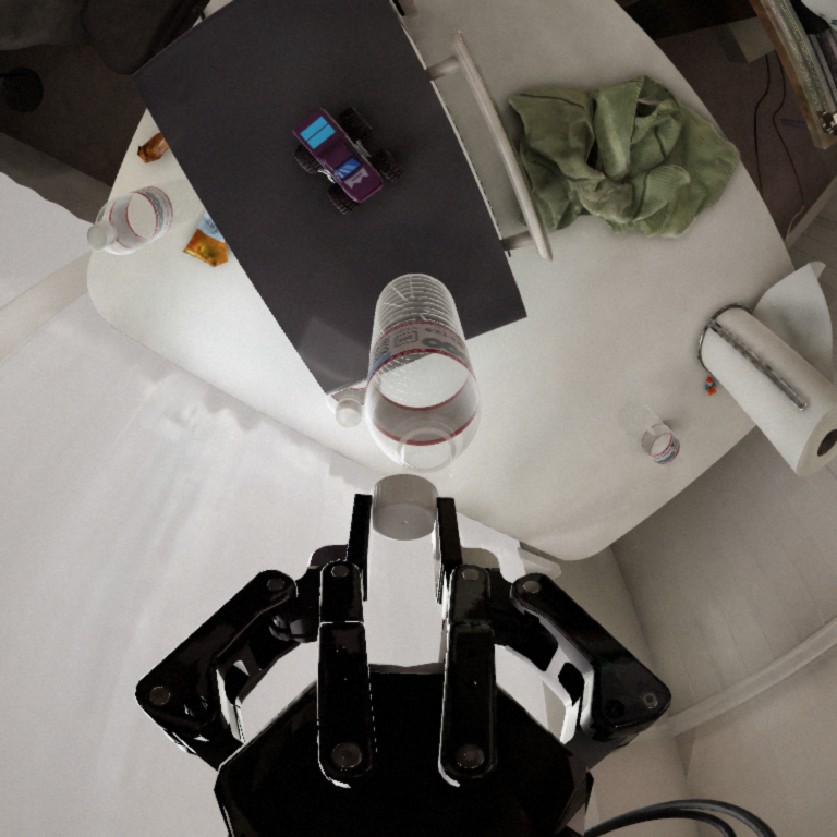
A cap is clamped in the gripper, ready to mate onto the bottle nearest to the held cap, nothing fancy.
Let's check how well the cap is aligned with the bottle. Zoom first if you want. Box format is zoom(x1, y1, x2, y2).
zoom(330, 360, 550, 580)
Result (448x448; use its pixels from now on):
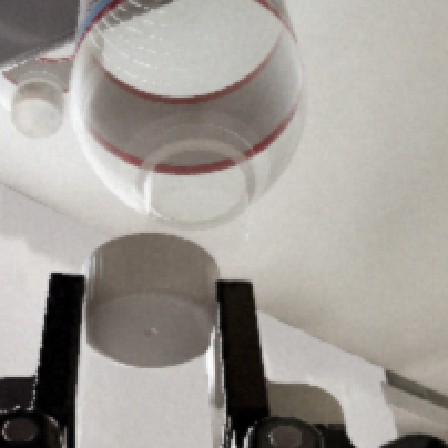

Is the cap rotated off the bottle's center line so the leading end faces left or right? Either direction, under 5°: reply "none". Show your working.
Leading end at (150, 280)
10 mm back along its center line: (150, 320)
If it were straight, that would be at (151, 318)
The difference has a component of 0.9 px left
At about 5.3 px/mm, that's 0.9 / 5.3 = 0.2 mm
Its back end leans asin(0.2 / 10) = 1° that way, so its leading end points right
So: none

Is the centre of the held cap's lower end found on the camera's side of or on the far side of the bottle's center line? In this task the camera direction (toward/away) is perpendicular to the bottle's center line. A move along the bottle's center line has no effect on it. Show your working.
Leading end at (150, 280), bottle at (195, 189)
Gap along the axis ≈ 36.7 mm
Pushed straight on, it lands at (148, 160)
Its miss has a component of 31.0 px towards the camera
Scale that way ≈ 3.26 px/mm
Offset = 31.0 / 3.26 = 9.5 mm
So: Camera's side
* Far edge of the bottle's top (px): (196, 233)
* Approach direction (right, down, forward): [-0.04, -0.60, 0.80]
